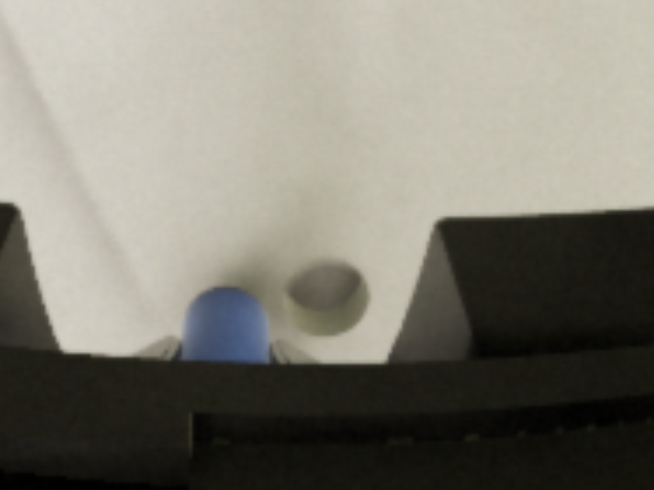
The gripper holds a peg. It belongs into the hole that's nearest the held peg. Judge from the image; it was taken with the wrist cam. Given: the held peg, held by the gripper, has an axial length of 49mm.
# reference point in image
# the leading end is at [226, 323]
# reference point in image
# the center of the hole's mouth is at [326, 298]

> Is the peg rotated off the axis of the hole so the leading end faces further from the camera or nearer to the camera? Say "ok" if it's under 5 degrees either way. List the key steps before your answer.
If it were straight, the peg would be seen about 24° from end-on
It's seen about 23° from end-on
Its tail end leans 24 - 23 = 1° nearer to the camera, so its leading end points further from the camera
Final answer: ok
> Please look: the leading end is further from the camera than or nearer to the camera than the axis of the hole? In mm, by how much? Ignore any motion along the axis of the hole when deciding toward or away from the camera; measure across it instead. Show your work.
Leading end at [226, 323], hole at [326, 298]
Gap along the axis ≈ 6.5 mm
Pushed straight in, it lands at [226, 310]
Its miss has a component of 5.2 px further from the camera
Scale that way ≈ 4.57 px/mm
Offset = 5.2 / 4.57 = 1.1 mm
Final answer: 1.1 mm further
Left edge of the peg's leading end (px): [183, 325]
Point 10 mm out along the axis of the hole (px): [330, 318]
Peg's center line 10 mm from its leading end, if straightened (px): [224, 345]
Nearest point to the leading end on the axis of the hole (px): [328, 311]
